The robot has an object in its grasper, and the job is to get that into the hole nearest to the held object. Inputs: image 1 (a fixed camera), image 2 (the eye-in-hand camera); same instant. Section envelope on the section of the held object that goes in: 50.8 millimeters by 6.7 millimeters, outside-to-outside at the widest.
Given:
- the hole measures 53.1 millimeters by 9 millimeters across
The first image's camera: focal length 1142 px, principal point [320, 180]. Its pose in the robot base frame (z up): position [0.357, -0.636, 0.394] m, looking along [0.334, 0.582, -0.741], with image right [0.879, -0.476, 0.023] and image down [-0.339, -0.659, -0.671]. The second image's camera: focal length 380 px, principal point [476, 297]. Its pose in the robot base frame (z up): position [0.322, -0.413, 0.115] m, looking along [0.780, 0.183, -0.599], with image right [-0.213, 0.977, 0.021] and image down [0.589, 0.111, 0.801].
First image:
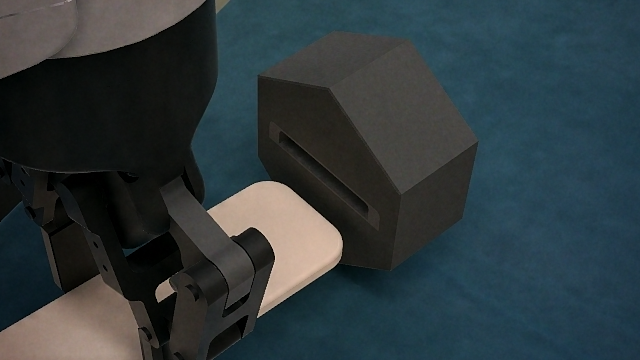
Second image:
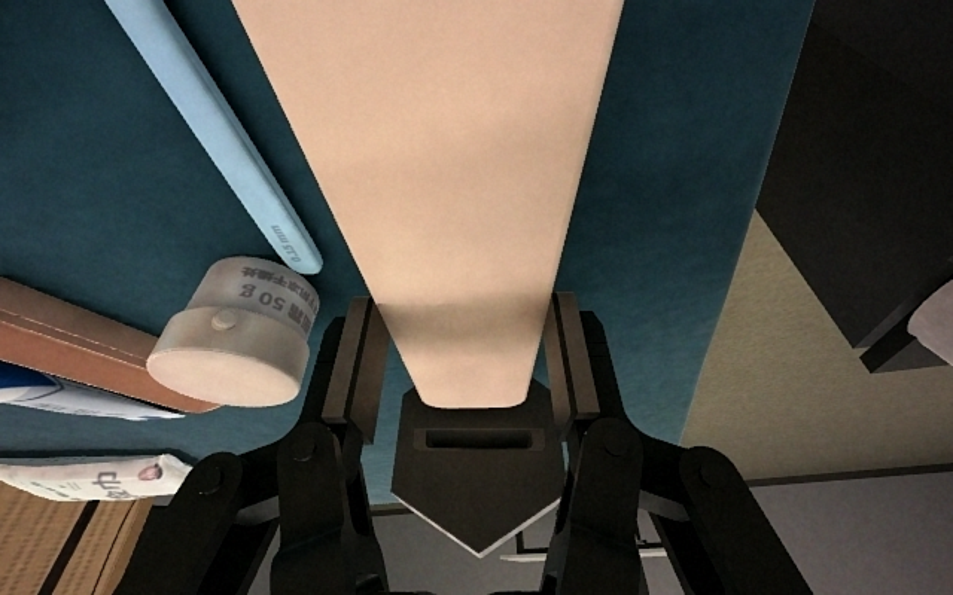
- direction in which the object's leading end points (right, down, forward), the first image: [0.73, -0.44, 0.51]
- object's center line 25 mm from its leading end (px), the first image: [266, 240]
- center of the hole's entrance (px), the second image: [478, 439]
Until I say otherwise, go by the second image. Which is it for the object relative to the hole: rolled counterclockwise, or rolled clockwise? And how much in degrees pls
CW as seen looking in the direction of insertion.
1 degree counterclockwise
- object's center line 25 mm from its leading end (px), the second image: [472, 385]
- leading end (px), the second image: [474, 402]
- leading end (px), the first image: [312, 211]
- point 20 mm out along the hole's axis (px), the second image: [477, 426]
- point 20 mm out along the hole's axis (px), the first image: [284, 198]
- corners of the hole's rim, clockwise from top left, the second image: [426, 430], [531, 430], [533, 448], [424, 448]
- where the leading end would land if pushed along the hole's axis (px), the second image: [474, 406]
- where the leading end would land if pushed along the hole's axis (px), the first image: [324, 203]
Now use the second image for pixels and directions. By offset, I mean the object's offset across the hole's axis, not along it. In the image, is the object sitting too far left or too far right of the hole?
Left
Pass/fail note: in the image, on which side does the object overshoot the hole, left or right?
Left
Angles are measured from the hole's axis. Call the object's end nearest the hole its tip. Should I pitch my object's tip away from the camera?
No.
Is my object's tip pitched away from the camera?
Yes.
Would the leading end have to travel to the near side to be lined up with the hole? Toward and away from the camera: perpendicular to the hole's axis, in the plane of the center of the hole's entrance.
yes
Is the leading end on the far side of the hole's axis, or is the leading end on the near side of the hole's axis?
far side
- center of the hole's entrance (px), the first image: [322, 173]
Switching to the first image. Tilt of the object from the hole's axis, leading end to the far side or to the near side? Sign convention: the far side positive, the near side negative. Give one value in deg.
3
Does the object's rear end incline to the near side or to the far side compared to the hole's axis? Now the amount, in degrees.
3 degrees to the near side
